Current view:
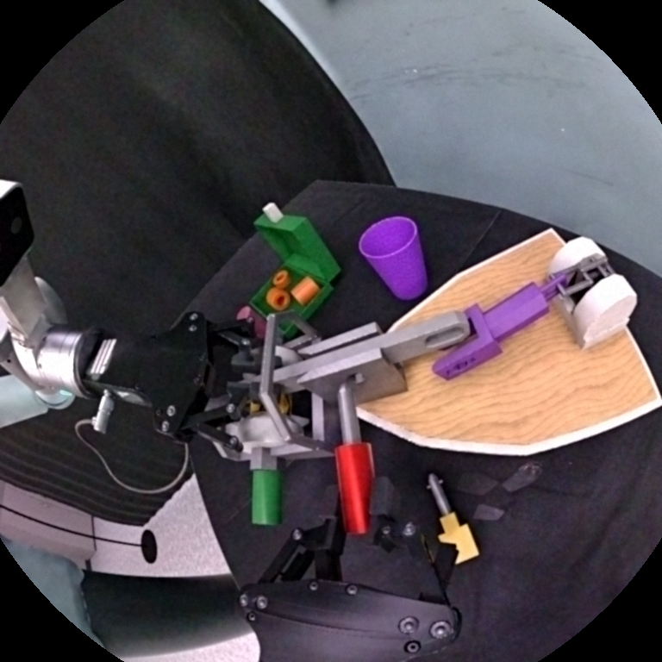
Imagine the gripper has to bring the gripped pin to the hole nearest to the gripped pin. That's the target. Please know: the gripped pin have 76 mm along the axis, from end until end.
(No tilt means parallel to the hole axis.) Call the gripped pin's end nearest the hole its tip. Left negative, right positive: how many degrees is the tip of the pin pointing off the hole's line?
-3°
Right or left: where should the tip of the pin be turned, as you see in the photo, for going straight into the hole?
right
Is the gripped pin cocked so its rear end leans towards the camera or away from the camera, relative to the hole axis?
Away
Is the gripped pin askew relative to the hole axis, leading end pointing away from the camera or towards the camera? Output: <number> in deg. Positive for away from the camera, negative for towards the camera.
-4
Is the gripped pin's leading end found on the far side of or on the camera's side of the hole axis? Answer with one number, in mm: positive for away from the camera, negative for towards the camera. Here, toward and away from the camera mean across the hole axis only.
-1.8
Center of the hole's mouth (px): [356, 378]
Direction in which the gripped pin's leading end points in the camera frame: [-0.10, -0.83, 0.54]
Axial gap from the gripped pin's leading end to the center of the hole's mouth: 4.1 mm
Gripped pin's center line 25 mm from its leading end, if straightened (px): [348, 429]
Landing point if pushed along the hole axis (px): [344, 377]
